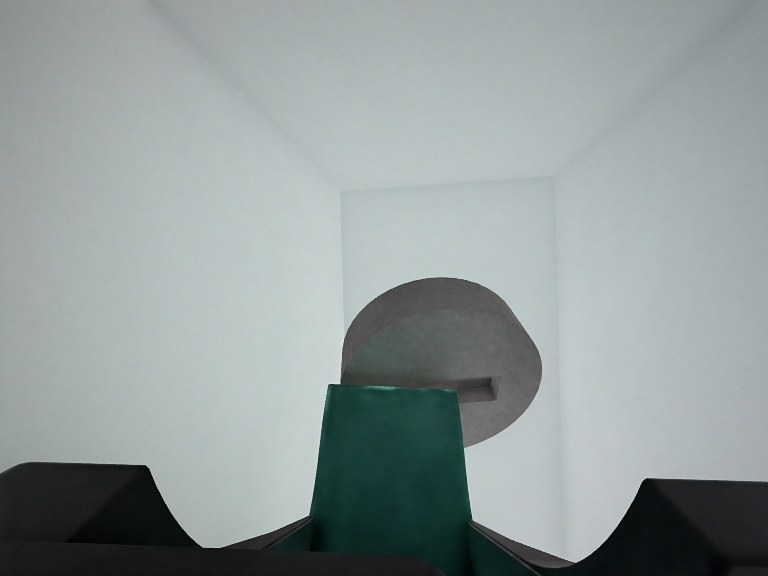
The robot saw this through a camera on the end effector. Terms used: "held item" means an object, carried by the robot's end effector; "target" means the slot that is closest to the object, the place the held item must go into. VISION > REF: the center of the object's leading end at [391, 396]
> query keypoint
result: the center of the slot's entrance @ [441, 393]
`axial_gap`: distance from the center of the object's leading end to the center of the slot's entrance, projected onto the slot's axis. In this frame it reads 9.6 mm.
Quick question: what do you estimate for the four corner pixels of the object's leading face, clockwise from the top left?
[328, 383], [456, 388], [451, 409], [330, 404]
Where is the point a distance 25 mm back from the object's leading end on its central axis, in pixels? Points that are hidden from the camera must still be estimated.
[390, 441]
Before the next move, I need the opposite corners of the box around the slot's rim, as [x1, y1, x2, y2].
[382, 375, 501, 409]
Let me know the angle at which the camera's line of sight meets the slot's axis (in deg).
50
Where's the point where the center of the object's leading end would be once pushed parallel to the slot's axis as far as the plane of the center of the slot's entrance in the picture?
[390, 383]
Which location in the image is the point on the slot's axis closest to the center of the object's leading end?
[445, 406]
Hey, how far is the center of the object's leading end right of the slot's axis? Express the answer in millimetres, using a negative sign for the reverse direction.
-28.4
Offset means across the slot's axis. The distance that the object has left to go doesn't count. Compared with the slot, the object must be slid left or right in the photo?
Right
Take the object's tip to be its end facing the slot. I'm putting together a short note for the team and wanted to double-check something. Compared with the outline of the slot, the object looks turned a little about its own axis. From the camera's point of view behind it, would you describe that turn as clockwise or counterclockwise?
Clockwise
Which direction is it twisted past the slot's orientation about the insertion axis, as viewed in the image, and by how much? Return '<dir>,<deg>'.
clockwise,4
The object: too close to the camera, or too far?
Too close
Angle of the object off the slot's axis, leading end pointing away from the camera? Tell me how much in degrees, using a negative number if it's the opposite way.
-6
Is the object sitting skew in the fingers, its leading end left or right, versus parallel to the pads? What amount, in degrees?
0°
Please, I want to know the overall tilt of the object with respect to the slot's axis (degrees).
9
